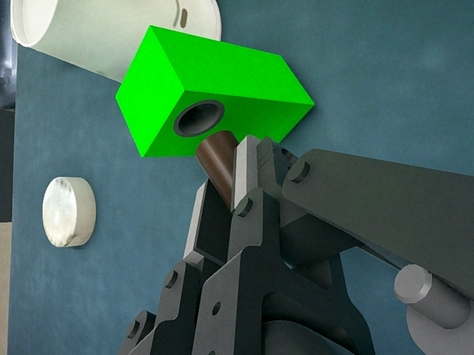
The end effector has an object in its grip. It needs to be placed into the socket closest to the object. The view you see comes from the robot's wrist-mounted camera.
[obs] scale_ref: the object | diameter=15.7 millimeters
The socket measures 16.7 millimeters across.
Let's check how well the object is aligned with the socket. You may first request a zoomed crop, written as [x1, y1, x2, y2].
[140, 60, 270, 190]
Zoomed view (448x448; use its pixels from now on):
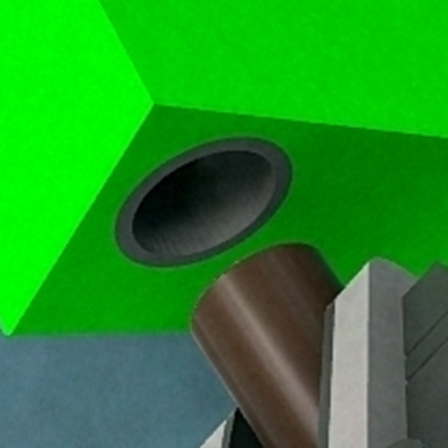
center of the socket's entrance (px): [205, 205]
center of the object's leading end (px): [257, 294]
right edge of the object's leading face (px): [322, 254]
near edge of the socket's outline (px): [183, 164]
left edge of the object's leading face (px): [191, 334]
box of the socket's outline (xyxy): [132, 150, 276, 256]
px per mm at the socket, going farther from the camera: 5.2
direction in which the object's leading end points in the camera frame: [-0.50, -0.77, 0.40]
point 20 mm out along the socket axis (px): [284, 352]
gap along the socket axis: 13.2 mm
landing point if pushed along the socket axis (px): [206, 199]
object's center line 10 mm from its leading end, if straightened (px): [298, 371]
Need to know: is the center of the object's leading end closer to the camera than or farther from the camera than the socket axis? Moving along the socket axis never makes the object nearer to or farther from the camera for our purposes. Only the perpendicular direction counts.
closer
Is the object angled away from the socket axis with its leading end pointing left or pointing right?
left
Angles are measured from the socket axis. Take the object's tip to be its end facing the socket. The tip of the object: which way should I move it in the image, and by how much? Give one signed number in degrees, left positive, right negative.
-4.3°
